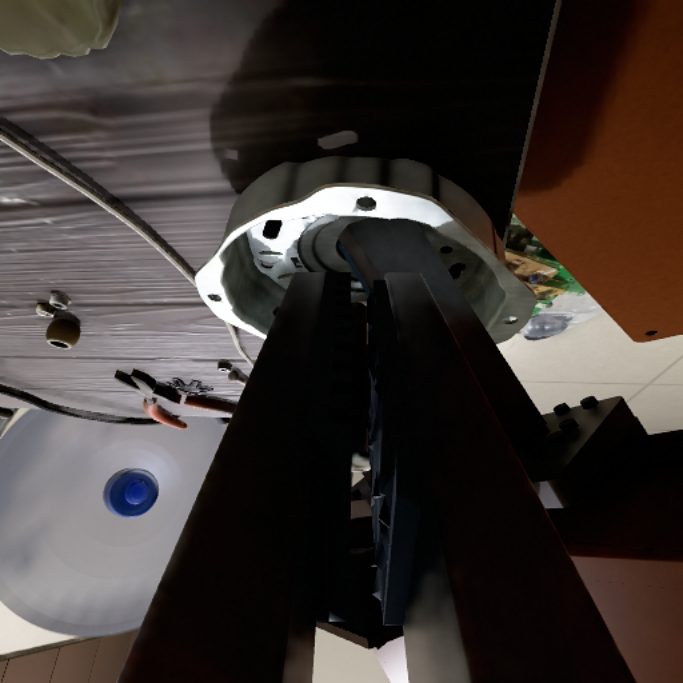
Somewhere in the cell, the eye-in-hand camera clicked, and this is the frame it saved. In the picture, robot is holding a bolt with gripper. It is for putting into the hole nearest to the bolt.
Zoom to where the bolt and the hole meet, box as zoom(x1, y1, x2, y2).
zoom(180, 90, 600, 510)
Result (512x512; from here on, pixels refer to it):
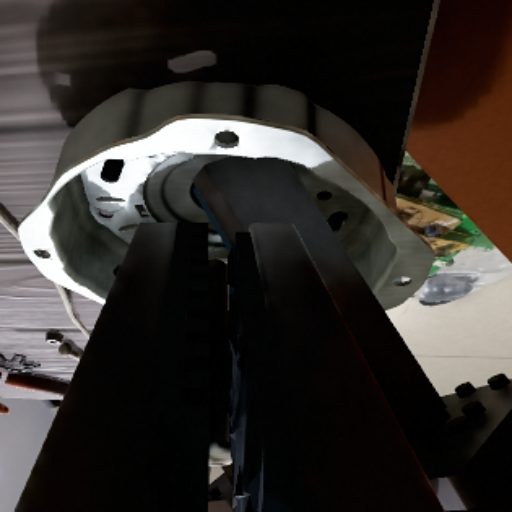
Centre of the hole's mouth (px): (226,139)
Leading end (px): (214,262)
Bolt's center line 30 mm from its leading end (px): (213,463)
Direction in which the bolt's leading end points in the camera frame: [0.01, -0.94, 0.35]
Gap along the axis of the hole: 26 mm
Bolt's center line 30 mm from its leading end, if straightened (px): (195,459)
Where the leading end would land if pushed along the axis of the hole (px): (226,132)
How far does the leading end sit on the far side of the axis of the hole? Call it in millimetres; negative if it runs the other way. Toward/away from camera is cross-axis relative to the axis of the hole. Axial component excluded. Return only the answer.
-2
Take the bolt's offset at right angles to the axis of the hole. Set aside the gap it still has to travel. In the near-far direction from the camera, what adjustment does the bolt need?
Move it farther from the camera.
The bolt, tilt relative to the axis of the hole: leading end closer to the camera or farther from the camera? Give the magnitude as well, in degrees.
Closer, 4.6°
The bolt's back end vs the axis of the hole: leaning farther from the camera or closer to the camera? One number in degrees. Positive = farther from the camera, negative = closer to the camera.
4.6
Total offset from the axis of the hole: 2 mm
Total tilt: 6.5°
